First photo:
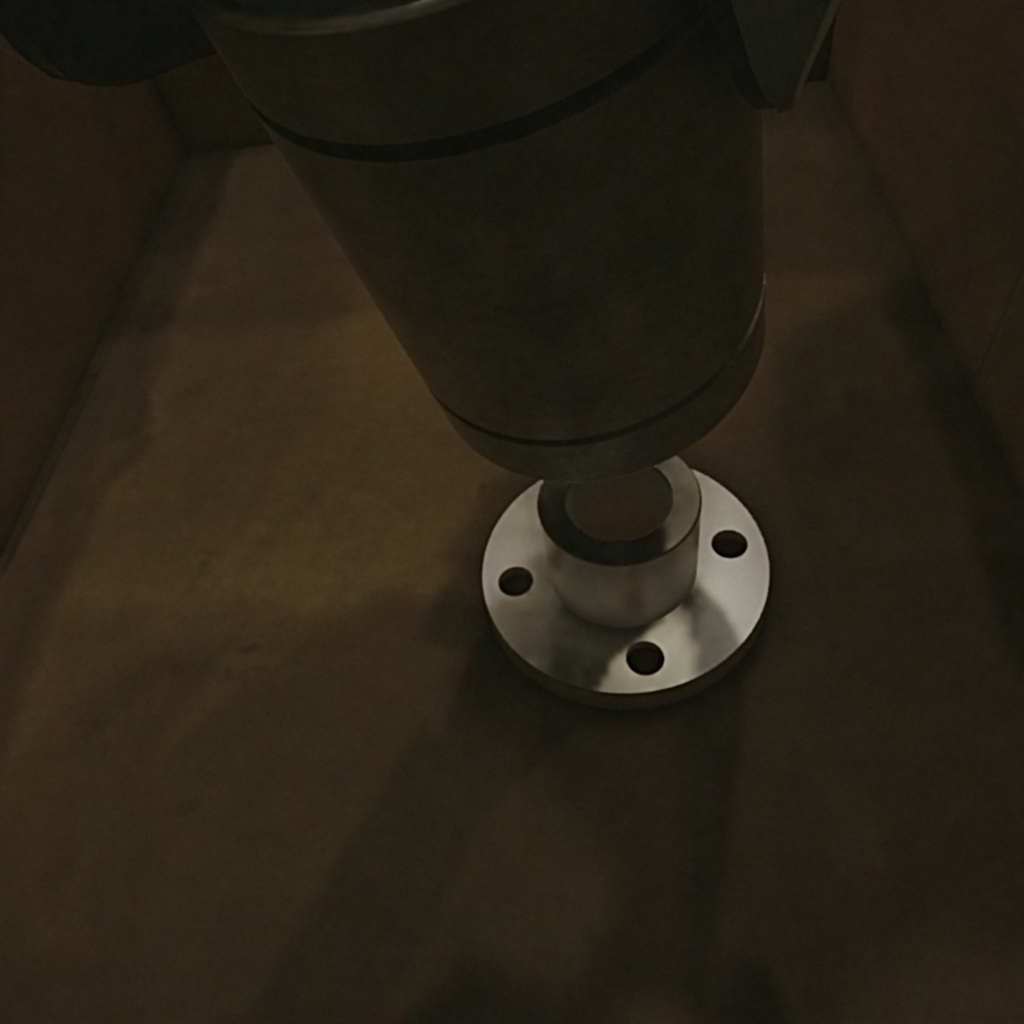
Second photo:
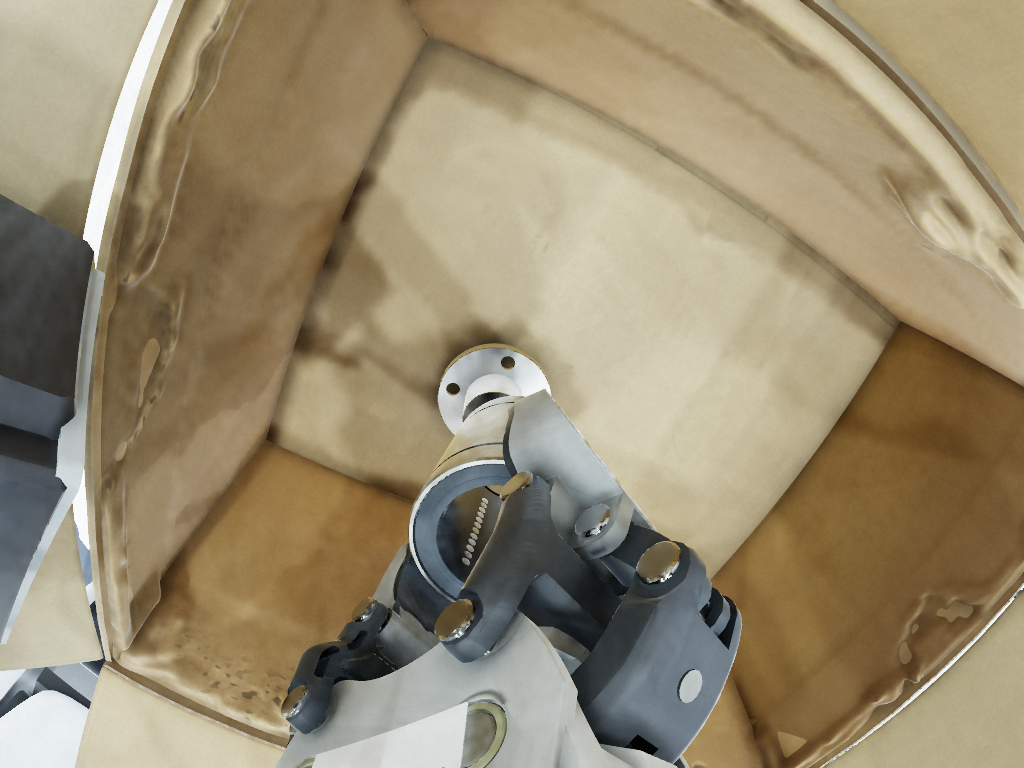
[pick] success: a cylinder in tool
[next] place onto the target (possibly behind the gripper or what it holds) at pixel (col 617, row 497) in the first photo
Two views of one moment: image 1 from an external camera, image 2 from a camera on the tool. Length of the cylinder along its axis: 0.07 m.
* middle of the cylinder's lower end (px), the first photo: (592, 338)
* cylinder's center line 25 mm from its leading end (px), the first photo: (556, 219)
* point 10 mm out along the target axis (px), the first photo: (615, 459)
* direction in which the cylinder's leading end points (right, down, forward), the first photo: [0.27, 0.44, 0.86]
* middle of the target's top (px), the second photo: (494, 420)
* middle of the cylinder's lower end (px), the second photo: (516, 457)
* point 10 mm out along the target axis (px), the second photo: (493, 431)
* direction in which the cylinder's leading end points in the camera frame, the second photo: [0.08, -0.21, 0.98]
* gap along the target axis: 28 mm
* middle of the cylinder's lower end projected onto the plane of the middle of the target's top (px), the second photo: (515, 424)
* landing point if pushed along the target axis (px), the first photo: (601, 458)
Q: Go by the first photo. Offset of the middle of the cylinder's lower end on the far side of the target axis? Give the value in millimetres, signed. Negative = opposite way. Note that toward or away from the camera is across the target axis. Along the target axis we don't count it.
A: 9
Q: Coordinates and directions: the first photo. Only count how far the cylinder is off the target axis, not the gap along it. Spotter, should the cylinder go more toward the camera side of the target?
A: Yes
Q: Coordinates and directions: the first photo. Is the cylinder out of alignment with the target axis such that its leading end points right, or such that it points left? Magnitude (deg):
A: 7.8° right
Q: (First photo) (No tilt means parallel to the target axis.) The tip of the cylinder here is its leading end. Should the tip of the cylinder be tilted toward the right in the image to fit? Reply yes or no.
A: no
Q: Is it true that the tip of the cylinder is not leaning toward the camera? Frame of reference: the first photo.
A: Yes
